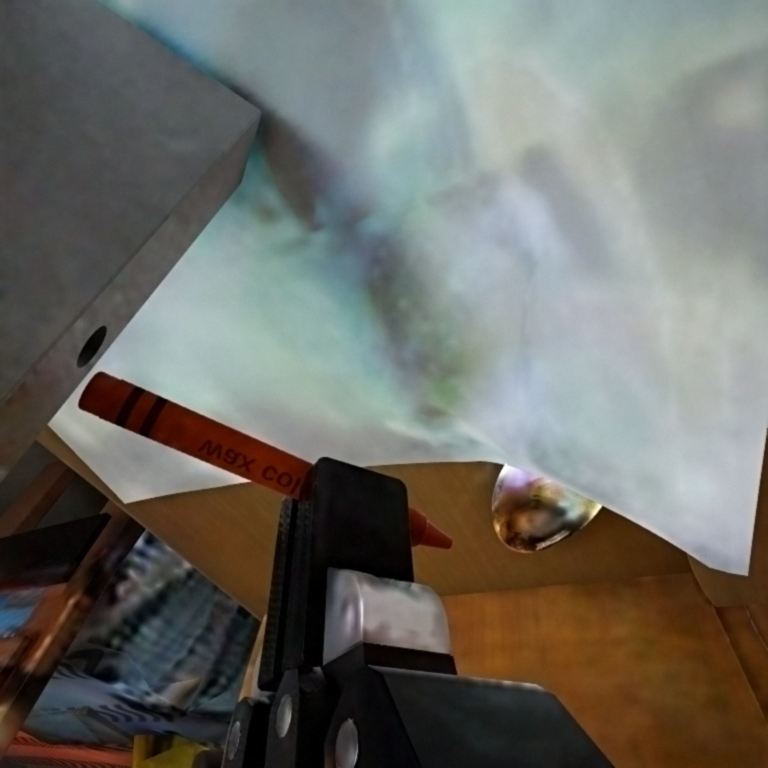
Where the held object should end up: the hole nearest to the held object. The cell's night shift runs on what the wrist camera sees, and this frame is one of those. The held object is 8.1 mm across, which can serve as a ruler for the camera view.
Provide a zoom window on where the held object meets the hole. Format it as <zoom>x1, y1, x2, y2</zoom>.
<zoom>0, 210, 330, 540</zoom>
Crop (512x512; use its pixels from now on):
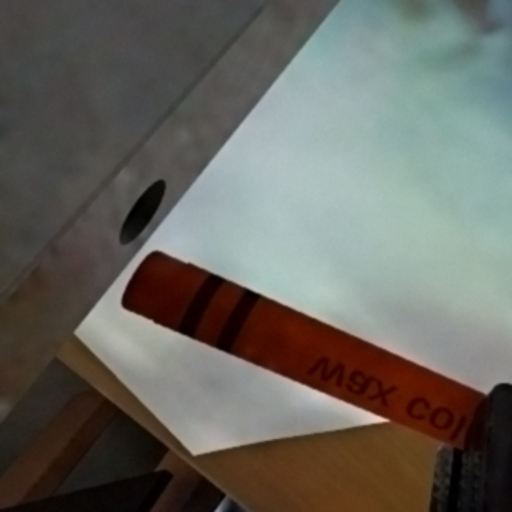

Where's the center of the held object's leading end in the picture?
(137, 277)

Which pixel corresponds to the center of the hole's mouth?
(143, 212)

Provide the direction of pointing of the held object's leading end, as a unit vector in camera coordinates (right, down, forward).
[-0.85, -0.44, -0.29]

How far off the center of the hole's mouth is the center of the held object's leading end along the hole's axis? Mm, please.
5.3 mm

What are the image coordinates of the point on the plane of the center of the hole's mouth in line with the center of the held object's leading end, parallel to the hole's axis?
(92, 256)

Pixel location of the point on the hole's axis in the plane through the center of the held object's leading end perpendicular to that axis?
(183, 232)

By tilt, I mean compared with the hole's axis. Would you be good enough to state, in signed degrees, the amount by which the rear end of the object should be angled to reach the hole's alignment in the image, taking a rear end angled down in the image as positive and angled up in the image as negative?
+2°

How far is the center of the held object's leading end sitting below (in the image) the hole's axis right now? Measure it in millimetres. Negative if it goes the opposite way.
7.3

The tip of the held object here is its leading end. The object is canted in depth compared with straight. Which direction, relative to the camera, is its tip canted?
Toward the camera

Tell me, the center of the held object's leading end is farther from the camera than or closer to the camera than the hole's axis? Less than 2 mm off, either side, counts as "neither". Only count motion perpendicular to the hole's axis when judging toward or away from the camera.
closer

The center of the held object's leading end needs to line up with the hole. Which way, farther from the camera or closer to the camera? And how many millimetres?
farther, 7.1 mm
